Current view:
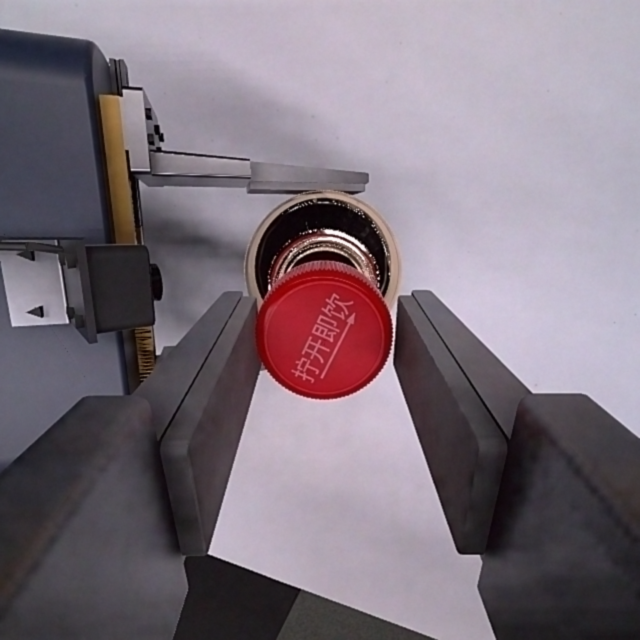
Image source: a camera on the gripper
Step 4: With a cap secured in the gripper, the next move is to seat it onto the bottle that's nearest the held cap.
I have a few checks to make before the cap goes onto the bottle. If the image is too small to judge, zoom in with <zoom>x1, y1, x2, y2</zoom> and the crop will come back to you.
<zoom>200, 210, 430, 440</zoom>
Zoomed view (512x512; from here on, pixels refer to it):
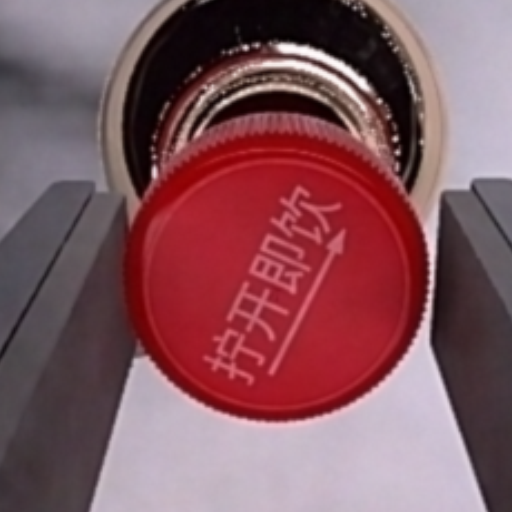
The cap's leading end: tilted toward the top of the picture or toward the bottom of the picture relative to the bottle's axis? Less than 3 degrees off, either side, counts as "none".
Up
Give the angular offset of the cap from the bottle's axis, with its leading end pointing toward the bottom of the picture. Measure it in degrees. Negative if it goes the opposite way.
-4
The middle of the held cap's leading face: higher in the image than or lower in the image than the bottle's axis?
Lower
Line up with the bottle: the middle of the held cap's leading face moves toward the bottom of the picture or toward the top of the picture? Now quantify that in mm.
6 mm up
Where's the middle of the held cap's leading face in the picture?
(275, 251)
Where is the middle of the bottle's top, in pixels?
(276, 188)
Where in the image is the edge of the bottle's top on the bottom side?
(276, 297)
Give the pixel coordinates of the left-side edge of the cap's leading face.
(136, 251)
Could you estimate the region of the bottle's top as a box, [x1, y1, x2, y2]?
[165, 75, 389, 296]
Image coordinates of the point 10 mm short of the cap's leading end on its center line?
(276, 280)
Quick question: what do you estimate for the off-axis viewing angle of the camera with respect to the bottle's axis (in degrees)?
8
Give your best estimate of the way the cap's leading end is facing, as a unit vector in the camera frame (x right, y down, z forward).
[0.00, -0.28, 0.96]
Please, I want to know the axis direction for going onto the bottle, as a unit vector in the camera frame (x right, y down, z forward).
[0.00, -0.21, 0.98]
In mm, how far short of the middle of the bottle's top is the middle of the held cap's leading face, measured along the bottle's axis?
Unclear when looking along the axis: roughly 2 to 13 mm. A look from the side would settle it.
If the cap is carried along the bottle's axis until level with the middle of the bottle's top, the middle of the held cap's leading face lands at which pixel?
(275, 240)
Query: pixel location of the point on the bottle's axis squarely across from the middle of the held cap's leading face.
(277, 195)
